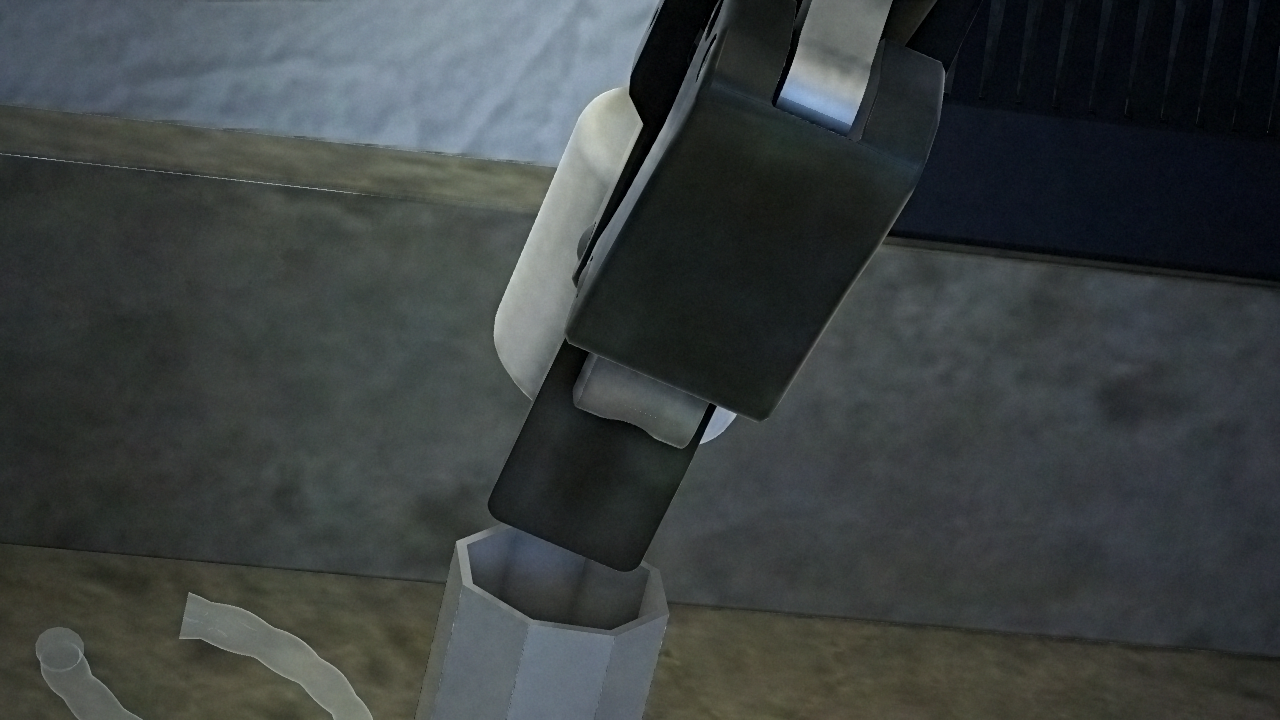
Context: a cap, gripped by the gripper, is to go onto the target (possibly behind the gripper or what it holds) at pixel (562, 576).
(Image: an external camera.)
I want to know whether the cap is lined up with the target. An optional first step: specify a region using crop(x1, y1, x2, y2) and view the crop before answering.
crop(370, 190, 880, 700)
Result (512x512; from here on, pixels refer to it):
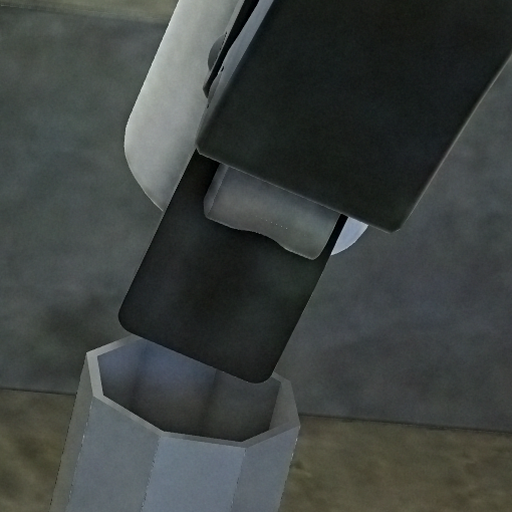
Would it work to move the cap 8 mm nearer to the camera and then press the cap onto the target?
Not yet. Swing the cap's upper end 7.8° to the left and 6.9° further from the camera, pivoting on its leading end. Then make that move, and guide it straight on.
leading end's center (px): (243, 184)
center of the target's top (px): (192, 388)
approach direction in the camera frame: [-0.22, 0.88, 0.43]
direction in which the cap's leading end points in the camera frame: [-0.33, 0.78, 0.53]
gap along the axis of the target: 27 mm
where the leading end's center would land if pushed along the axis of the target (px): (200, 360)
